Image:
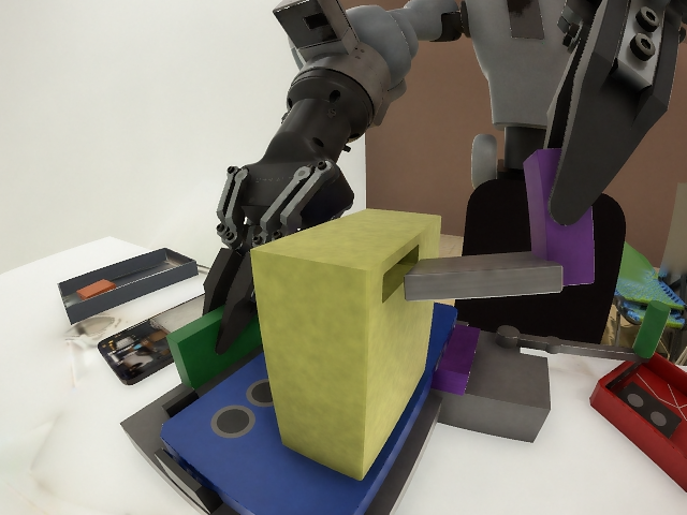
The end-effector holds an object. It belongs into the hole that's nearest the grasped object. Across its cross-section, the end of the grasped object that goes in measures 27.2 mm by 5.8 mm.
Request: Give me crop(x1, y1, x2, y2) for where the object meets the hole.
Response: crop(310, 80, 680, 450)
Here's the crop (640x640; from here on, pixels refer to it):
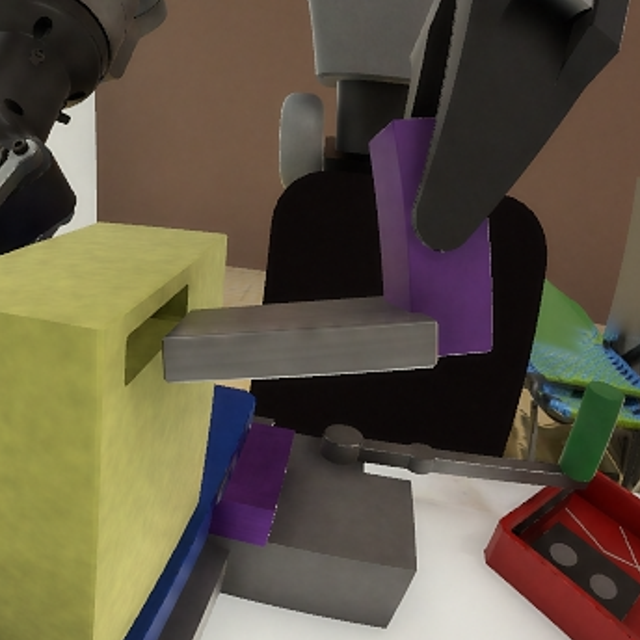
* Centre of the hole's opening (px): (161, 328)
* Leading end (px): (178, 340)
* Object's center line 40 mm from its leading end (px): (447, 322)
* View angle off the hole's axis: 73°
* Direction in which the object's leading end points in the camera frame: [-0.93, 0.07, 0.37]
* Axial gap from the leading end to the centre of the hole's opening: 3.4 mm
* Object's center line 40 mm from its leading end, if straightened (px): (451, 386)
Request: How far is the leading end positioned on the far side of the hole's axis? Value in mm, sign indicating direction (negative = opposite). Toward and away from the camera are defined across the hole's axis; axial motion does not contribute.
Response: -2.1
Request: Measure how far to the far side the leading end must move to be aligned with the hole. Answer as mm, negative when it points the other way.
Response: 2.1
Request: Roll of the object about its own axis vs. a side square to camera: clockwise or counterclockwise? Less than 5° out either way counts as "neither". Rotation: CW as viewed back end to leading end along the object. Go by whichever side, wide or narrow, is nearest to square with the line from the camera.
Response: Counterclockwise
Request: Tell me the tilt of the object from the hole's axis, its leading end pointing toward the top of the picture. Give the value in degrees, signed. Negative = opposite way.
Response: -13
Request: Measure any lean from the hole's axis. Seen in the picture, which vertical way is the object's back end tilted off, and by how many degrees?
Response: Up, 13°
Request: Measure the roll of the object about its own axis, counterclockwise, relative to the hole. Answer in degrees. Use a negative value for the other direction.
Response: -10
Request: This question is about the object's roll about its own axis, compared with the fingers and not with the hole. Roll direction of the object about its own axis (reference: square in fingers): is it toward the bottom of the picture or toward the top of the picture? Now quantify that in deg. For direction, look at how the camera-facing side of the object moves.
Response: Down, 1°
